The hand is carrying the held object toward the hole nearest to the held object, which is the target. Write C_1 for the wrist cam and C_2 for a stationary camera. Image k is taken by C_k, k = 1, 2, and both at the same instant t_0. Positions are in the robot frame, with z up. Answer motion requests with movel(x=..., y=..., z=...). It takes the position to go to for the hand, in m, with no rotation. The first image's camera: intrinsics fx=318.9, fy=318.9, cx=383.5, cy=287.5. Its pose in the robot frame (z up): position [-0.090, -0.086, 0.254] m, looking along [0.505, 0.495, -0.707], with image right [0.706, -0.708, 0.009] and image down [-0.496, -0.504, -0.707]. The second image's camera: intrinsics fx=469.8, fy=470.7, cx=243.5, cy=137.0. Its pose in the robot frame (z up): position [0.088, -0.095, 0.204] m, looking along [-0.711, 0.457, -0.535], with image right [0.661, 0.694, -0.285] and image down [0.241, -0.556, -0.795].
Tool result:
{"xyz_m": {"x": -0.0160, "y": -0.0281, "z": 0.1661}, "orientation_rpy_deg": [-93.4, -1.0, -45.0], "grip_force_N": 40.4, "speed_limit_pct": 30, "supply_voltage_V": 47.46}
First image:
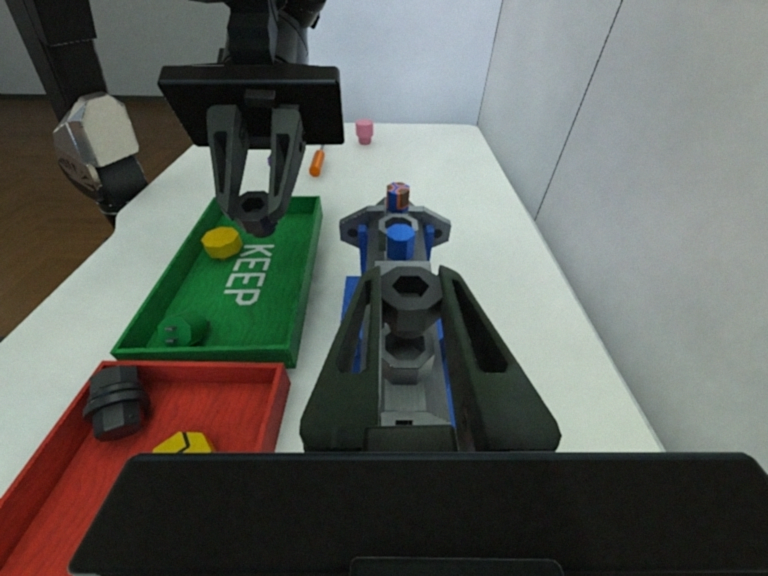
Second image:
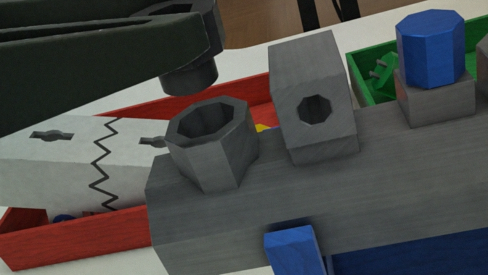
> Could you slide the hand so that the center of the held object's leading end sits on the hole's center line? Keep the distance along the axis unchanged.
movel(x=-0.0165, y=-0.0279, z=0.1661)
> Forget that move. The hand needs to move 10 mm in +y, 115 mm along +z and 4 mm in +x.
movel(x=-0.0120, y=-0.0181, z=0.2811)
